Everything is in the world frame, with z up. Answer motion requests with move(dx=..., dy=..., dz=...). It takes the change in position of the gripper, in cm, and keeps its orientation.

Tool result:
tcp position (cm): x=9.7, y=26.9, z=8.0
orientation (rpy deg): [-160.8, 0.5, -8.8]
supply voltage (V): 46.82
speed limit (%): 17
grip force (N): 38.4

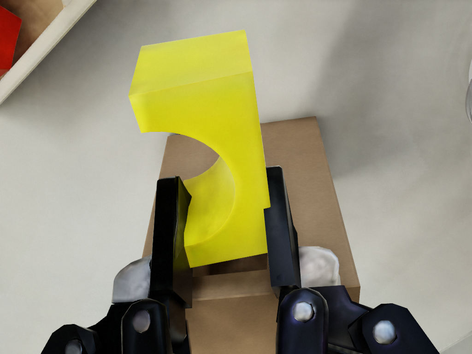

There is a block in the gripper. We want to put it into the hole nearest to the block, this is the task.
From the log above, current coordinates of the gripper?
x=9.7, y=26.9, z=8.0

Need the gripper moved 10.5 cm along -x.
move(dx=-10.5, dy=0.0, dz=0.0)
